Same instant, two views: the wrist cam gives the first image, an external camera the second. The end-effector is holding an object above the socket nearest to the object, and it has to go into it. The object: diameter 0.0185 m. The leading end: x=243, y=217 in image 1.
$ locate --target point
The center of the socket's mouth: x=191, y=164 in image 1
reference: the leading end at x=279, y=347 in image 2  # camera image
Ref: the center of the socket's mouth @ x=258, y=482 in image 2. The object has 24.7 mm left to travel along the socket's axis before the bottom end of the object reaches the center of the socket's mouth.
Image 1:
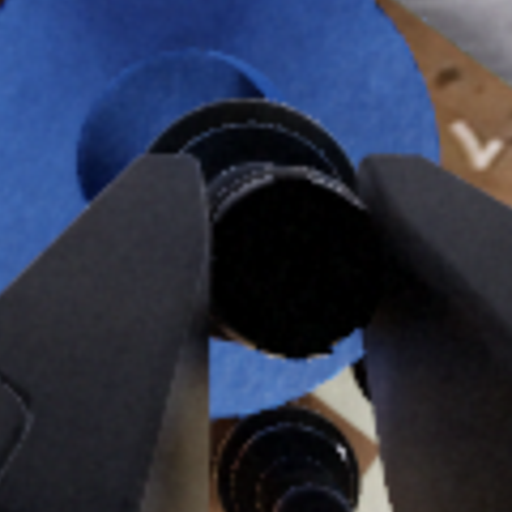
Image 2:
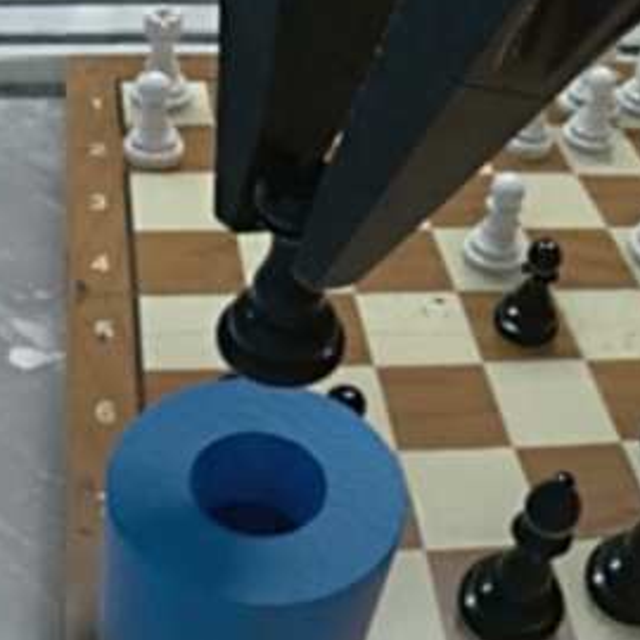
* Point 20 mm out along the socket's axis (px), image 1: x=211, y=182
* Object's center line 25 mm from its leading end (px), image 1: x=288, y=261
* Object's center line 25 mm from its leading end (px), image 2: x=300, y=198
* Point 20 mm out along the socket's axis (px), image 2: x=274, y=386
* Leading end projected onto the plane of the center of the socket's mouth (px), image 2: x=260, y=467
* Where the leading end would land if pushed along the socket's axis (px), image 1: x=213, y=188

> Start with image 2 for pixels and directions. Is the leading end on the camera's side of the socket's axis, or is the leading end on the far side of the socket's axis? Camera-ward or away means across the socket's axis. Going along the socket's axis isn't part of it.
Far side

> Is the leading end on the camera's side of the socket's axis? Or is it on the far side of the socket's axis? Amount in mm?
Far side, 3.0 mm

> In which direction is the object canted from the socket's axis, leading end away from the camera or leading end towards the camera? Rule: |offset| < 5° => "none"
none
